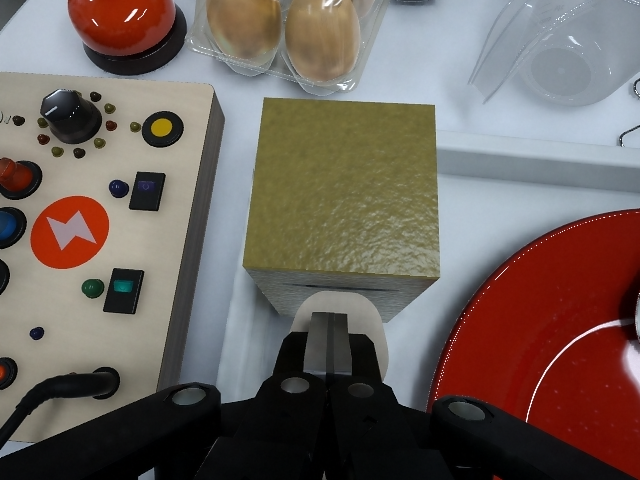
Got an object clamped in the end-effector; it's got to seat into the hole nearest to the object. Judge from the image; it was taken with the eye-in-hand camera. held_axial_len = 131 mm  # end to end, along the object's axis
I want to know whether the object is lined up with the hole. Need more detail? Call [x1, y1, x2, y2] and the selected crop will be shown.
[230, 190, 430, 390]
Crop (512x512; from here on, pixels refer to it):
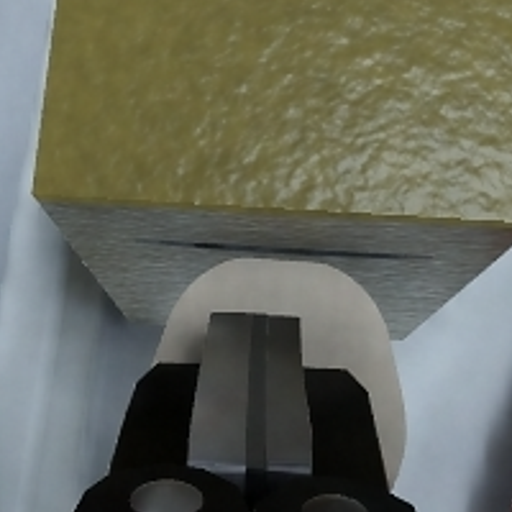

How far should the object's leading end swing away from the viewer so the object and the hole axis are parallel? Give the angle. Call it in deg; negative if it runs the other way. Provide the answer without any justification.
-0.5

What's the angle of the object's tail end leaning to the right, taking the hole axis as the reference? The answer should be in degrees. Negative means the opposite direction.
-0.7

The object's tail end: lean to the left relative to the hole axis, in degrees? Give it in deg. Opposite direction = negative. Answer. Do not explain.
0.7

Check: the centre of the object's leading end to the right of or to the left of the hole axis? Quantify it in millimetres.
0.0 mm

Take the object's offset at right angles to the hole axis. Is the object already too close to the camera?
Yes

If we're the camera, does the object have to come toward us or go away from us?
away from us
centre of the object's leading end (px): [281, 261]
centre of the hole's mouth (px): [282, 250]
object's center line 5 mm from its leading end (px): [279, 300]
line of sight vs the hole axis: 78.2°
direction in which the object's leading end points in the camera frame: [0.07, -0.94, 0.32]
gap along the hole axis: 2.5 mm
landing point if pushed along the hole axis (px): [282, 241]
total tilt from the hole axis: 0.8°
